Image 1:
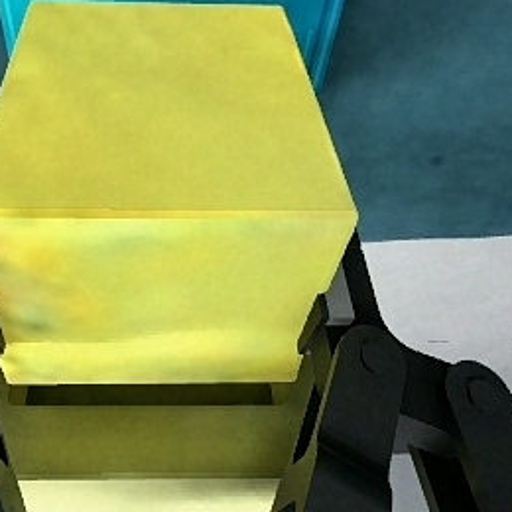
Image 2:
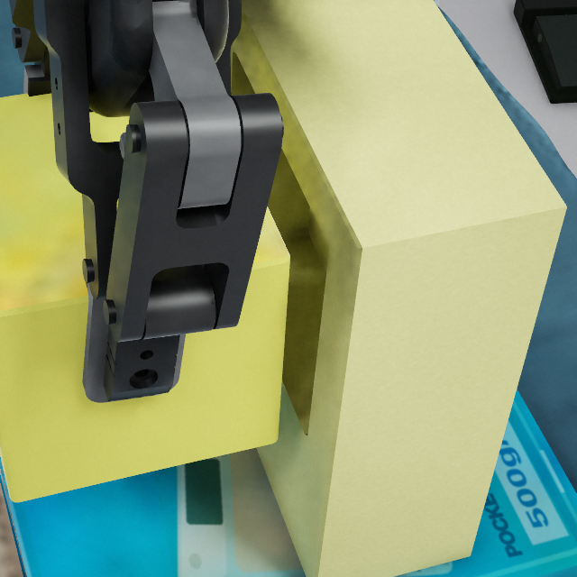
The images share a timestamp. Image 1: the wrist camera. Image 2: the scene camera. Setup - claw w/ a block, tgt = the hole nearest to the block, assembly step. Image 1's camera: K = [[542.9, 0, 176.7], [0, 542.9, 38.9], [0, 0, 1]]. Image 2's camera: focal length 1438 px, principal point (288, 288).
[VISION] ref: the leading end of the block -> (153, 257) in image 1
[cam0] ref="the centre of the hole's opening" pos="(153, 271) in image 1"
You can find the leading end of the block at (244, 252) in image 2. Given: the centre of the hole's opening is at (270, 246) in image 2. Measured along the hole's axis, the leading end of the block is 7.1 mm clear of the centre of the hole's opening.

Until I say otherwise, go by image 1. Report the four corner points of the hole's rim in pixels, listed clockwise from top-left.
(52, 175), (256, 178), (293, 405), (5, 405)
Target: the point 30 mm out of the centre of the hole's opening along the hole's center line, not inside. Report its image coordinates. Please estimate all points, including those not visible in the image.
(155, 213)
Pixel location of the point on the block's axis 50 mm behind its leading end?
(158, 143)
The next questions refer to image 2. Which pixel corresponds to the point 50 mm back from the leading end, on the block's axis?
(51, 293)
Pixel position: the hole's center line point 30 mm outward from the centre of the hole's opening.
(157, 268)
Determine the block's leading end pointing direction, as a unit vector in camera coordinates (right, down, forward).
[0.95, -0.21, 0.23]
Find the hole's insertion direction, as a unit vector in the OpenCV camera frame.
[0.95, -0.20, 0.25]
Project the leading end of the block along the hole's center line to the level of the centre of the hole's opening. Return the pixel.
(270, 247)
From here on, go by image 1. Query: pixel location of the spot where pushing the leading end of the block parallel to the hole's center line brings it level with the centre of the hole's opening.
(153, 270)
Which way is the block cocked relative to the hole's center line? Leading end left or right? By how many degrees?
left, 0.4°
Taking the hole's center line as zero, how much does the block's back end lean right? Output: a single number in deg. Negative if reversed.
0.4
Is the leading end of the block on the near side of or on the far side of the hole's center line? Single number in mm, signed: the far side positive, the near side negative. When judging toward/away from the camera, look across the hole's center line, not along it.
0.4
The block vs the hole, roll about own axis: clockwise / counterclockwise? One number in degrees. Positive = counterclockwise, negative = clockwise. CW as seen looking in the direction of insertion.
0.5
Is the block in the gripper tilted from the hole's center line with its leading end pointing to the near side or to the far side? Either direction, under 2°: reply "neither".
neither
